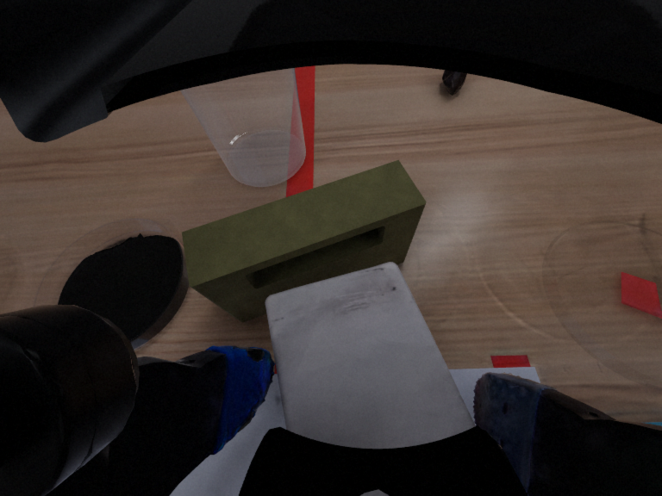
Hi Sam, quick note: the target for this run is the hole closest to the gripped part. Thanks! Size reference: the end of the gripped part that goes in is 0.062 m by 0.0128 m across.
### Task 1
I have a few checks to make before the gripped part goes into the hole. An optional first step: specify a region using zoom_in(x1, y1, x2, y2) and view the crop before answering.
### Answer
zoom_in(130, 116, 510, 496)
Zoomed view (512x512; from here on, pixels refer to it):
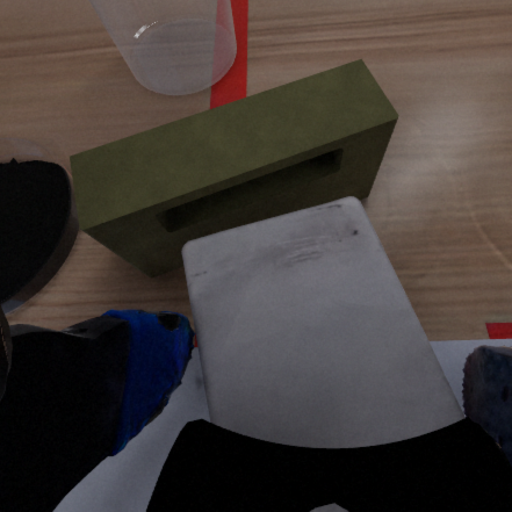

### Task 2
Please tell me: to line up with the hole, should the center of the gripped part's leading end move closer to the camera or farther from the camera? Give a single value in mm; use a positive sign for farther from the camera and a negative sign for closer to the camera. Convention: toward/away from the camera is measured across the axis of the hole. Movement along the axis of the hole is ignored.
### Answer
-5

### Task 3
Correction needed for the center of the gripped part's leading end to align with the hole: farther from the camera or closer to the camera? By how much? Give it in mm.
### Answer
closer, 5 mm

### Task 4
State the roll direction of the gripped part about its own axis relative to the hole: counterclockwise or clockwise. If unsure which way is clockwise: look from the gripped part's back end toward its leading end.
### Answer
clockwise

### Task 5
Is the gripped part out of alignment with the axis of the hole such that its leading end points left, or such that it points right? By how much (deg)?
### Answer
right, 3.4°

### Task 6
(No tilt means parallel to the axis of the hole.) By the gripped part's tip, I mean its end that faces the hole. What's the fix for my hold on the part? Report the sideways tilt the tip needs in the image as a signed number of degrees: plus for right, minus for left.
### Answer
-3.4°

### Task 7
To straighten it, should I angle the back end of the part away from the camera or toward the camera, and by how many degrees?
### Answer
Away from the camera, 6.3 degrees

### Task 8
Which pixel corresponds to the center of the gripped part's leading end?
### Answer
(271, 223)

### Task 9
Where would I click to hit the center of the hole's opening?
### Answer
(253, 191)

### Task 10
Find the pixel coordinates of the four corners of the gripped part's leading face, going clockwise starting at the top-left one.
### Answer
(180, 239), (356, 191), (351, 209), (189, 254)

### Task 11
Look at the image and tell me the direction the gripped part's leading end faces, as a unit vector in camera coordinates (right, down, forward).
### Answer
[-0.27, -0.79, 0.55]

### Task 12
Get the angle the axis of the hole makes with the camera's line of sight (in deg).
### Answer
63.9°

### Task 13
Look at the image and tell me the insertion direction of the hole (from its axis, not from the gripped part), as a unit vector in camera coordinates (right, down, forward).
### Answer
[-0.35, -0.82, 0.45]

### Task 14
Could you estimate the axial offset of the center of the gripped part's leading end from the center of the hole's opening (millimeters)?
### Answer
12 mm

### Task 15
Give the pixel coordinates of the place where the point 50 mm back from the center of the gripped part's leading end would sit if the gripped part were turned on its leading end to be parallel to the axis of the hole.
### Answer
(332, 375)

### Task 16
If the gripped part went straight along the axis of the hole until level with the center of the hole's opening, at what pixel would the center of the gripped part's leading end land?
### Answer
(260, 195)
